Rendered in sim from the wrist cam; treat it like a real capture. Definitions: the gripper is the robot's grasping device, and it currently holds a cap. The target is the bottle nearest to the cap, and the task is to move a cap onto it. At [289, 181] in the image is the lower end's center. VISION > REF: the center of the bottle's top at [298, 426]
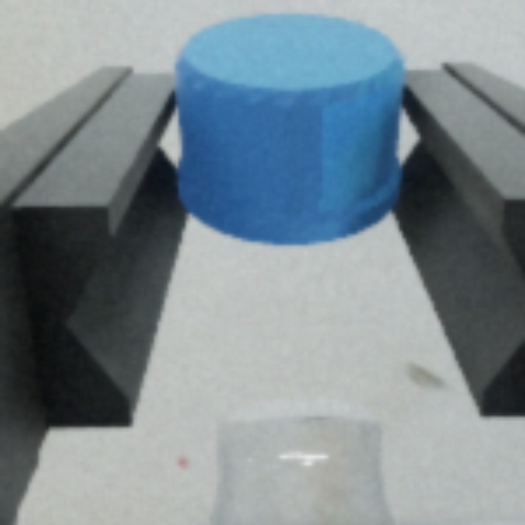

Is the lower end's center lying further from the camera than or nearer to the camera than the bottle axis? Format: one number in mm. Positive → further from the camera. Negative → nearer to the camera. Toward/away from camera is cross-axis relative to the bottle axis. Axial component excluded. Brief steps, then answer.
Lower end at [289, 181], bottle at [298, 426]
Gap along the axis ≈ 38.8 mm
Pushed straight on, it lands at [299, 430]
Its miss has a component of 4.3 px nearer to the camera
Scale that way ≈ 2.61 px/mm
Offset = 4.3 / 2.61 = 1.6 mm
=> -1.6
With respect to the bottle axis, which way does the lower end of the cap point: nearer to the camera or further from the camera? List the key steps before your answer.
If it were straight, the cap would be seen about 86° from end-on
It's seen about 59° from end-on
Its back end leans 86 - 59 = 27° nearer to the camera, so its lower end points further from the camera
=> further
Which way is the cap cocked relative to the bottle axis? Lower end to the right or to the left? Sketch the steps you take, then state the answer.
Lower end at [289, 181]
20 mm back along its center line: [289, 53]
If it were straight, that would be at [283, 44]
The difference has a component of 5.6 px to the right
At about 7.16 px/mm, that's 5.6 / 7.16 = 0.8 mm
Its back end leans asin(0.8 / 20) = 2° that way, so its lower end points to the left
=> left
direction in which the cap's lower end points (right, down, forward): [0.00, 0.83, 0.55]
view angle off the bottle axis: 67 degrees
